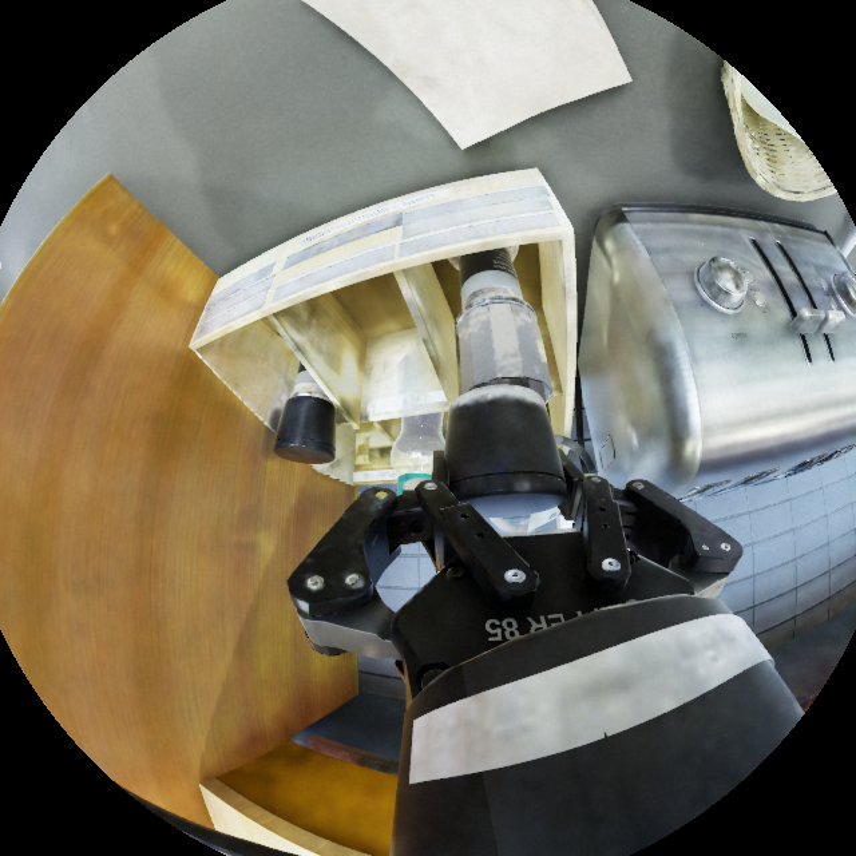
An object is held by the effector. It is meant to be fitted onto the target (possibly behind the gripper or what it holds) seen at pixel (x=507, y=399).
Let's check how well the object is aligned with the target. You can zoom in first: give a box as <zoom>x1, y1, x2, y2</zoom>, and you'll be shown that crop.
<zoom>350, 330, 610, 590</zoom>
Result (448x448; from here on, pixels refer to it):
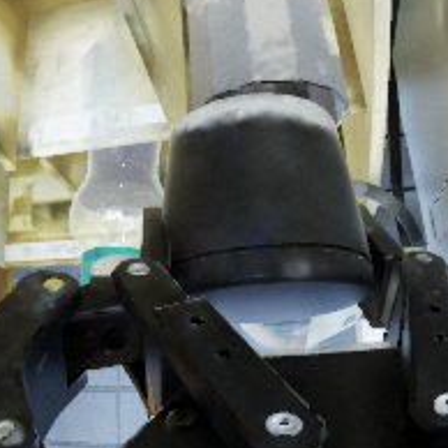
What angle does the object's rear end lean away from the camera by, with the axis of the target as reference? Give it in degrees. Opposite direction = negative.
-3
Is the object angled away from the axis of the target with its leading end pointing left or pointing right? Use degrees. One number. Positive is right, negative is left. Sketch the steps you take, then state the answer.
Leading end at (252, 136)
50 mm back along its center line: (263, 301)
If it were straight, that would be at (265, 303)
The difference has a component of 1.2 px left
At about 3.66 px/mm, that's 1.2 / 3.66 = 0.3 mm
Its rear end leans asin(0.3 / 50) = 0° that way
Answer: 0
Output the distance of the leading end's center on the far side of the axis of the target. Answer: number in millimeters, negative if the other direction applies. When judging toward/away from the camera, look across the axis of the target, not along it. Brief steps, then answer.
Leading end at (252, 136), target at (271, 119)
Gap along the axis ≈ 6.8 mm
Pushed straight on, it lands at (250, 116)
Its miss has a component of 5.1 px closer to the camera
Scale that way ≈ 1.42 px/mm
Offset = 5.1 / 1.42 = 3.6 mm
Answer: -3.6
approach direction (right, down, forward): [0.00, -0.93, 0.37]
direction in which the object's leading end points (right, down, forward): [0.02, -0.91, 0.42]
